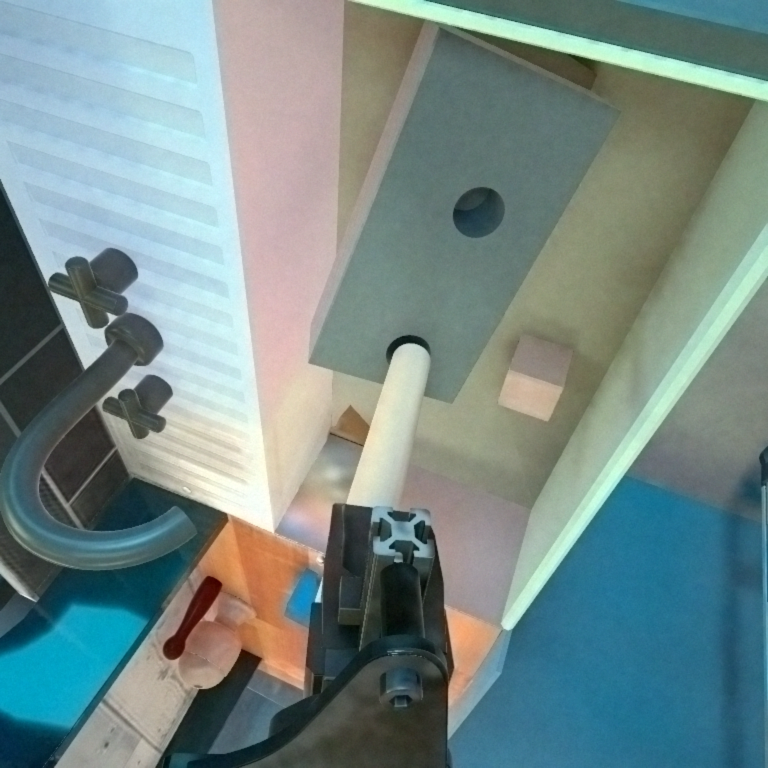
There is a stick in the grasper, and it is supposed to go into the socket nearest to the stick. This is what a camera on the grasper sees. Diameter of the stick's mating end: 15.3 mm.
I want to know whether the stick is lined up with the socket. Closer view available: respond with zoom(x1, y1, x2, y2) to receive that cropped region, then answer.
zoom(340, 290, 530, 480)
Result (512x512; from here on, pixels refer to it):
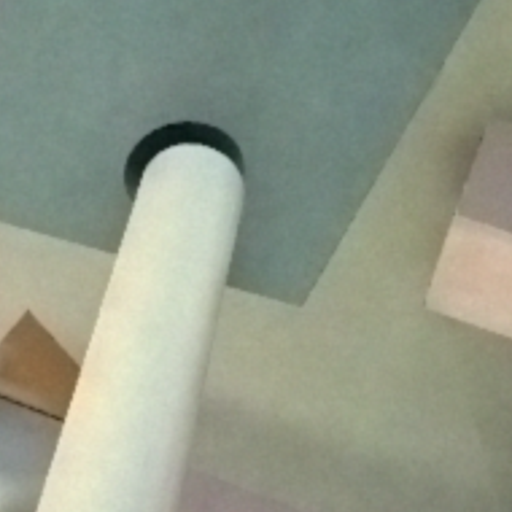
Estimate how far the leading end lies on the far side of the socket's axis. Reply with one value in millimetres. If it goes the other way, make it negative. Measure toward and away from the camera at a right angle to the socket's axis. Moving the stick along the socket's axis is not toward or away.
-2
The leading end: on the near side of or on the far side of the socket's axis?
near side
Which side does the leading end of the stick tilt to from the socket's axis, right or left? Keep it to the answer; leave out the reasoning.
right
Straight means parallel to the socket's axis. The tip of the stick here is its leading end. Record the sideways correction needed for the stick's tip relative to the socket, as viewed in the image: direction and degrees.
Left, 12.0°
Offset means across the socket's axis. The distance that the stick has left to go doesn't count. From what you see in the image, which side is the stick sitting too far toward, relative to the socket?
The right
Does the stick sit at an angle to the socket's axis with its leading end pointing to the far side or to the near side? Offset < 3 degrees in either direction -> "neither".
far side
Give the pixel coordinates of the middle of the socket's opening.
[184, 173]
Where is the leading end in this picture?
[193, 188]
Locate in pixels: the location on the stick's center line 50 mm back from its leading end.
[139, 393]
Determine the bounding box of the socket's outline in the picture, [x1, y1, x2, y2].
[123, 121, 244, 222]
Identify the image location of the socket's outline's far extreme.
[192, 222]
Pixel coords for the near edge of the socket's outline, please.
[175, 122]
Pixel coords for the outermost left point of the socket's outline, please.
[123, 183]
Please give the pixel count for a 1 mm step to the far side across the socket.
5.5
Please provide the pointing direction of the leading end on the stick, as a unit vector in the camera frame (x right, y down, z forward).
[0.17, -0.53, 0.83]
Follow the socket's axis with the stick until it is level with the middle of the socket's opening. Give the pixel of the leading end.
[188, 160]
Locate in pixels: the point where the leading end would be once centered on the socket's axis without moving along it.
[188, 201]
